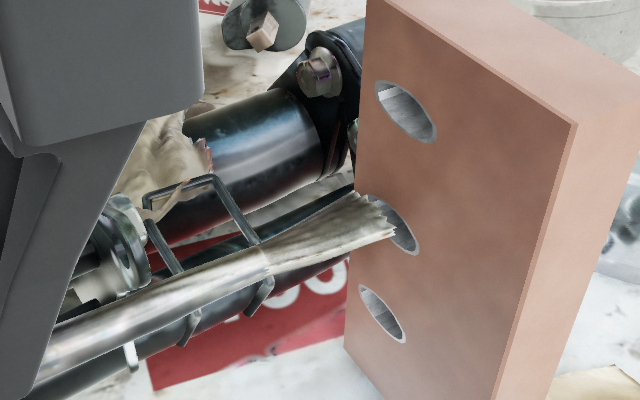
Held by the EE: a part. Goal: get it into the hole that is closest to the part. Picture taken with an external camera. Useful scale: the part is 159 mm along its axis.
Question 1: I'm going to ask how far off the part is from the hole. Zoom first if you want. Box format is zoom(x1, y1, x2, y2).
zoom(80, 0, 450, 370)
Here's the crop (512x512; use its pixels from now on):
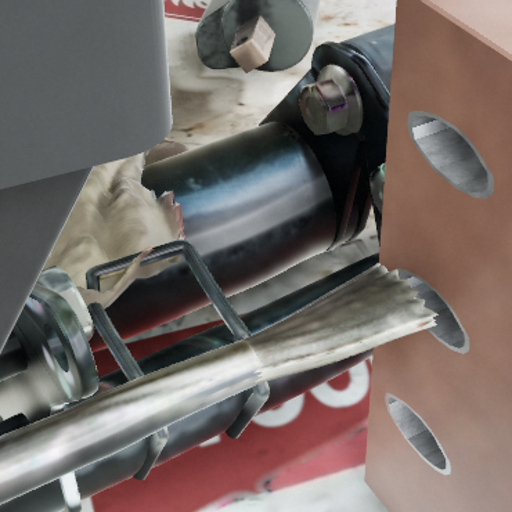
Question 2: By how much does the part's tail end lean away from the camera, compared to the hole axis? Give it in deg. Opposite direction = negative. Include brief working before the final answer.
If it were straight, the part would be seen about 62° from end-on
It's seen about 62° from end-on
Its tail end leans 62 - 62 = 0°
Final answer: 0
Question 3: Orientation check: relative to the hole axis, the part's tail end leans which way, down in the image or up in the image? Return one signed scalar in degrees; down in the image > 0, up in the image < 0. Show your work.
Leading end at [410, 292]
50 mm back along its center line: [134, 407]
If it were straight, that would be at [135, 407]
The difference has a component of 0.9 px up in the image
At about 6.75 px/mm, that's 0.9 / 6.75 = 0.1 mm
Its tail end leans asin(0.1 / 50) = 0° that way
Final answer: 0
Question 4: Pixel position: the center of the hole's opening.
[430, 309]
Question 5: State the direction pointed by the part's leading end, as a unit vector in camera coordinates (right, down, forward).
[0.85, -0.33, 0.41]
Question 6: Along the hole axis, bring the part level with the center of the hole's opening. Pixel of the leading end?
[419, 288]
